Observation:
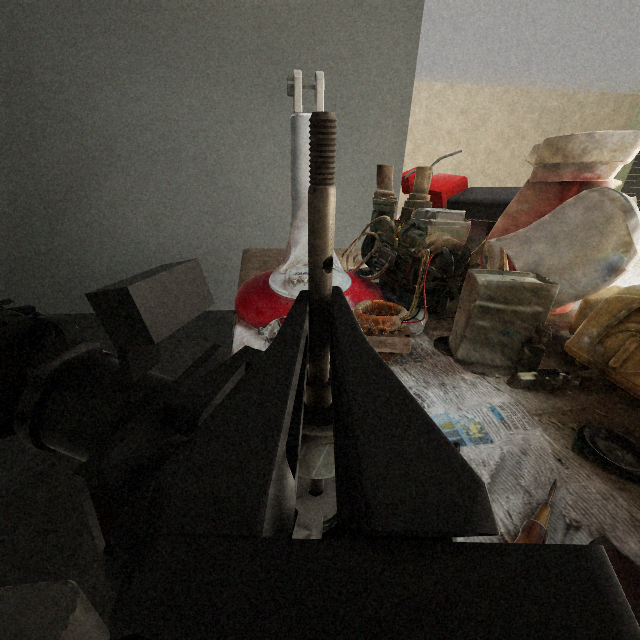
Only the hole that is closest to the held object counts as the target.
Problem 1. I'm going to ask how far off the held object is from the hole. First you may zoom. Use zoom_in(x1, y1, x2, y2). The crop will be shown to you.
zoom_in(280, 440, 380, 540)
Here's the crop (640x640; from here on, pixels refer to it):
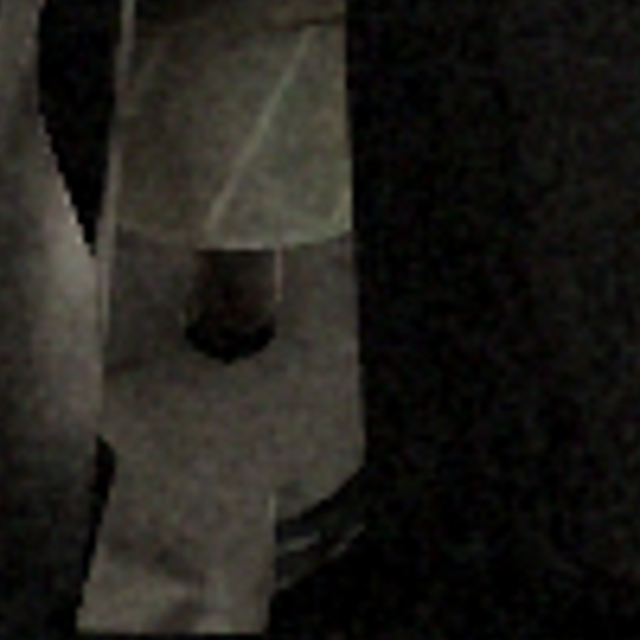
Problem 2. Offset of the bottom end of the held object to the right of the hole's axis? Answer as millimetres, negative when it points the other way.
0
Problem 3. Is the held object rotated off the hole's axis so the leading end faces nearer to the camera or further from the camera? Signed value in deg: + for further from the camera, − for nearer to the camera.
4
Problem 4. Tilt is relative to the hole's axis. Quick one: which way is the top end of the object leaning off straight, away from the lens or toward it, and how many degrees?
Toward the lens, 4°
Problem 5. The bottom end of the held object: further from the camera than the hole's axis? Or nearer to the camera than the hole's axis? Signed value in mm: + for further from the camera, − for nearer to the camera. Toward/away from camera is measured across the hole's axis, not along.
-1
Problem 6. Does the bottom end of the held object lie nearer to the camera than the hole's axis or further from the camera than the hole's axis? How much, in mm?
nearer, 1 mm
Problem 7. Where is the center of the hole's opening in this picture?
(229, 316)
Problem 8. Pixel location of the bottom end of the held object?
(234, 289)
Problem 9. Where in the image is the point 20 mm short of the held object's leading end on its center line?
(237, 145)
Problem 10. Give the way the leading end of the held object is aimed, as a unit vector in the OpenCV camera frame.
[-0.02, 0.87, 0.50]
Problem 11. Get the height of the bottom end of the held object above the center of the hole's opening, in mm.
4 mm
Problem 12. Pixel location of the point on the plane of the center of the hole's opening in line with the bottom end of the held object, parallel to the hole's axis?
(234, 322)
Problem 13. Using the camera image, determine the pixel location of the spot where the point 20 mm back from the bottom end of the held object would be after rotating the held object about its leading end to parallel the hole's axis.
(238, 130)
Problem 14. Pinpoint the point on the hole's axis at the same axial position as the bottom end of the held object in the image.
(230, 282)
